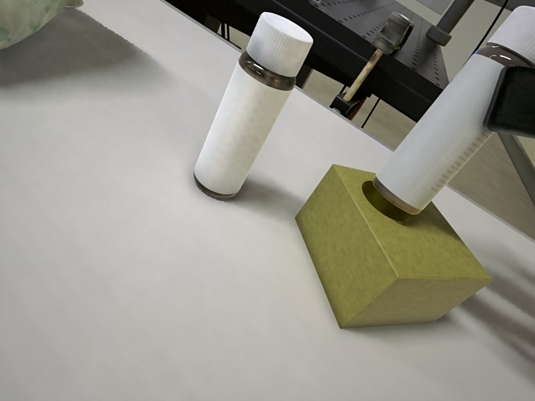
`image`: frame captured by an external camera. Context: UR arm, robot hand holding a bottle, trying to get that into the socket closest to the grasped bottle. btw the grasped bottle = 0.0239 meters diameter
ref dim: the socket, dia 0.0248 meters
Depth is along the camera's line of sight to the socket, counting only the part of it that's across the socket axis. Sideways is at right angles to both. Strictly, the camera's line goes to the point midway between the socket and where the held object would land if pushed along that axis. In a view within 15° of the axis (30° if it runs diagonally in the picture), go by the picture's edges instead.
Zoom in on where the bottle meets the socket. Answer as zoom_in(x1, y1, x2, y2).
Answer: zoom_in(225, 0, 535, 310)
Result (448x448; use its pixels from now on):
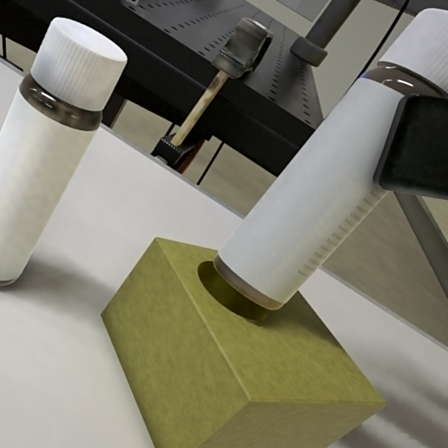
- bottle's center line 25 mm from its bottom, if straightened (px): (302, 220)
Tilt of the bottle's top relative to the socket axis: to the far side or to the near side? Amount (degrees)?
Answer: 13° to the far side
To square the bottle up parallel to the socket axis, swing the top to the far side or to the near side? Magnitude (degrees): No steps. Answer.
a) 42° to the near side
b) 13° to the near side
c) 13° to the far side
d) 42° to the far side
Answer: b
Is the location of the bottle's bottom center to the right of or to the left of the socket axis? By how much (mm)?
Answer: 1.6 mm right
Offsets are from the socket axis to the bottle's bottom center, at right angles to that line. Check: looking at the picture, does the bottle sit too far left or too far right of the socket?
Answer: Too far right
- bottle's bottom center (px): (243, 285)
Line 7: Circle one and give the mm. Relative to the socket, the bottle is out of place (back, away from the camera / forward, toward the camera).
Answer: Forward, toward the camera, 2.6 mm
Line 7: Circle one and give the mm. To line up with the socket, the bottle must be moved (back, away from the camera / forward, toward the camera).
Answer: Back, away from the camera, 2.6 mm
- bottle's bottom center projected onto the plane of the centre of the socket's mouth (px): (234, 295)
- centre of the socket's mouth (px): (232, 289)
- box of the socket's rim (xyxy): [197, 261, 267, 320]
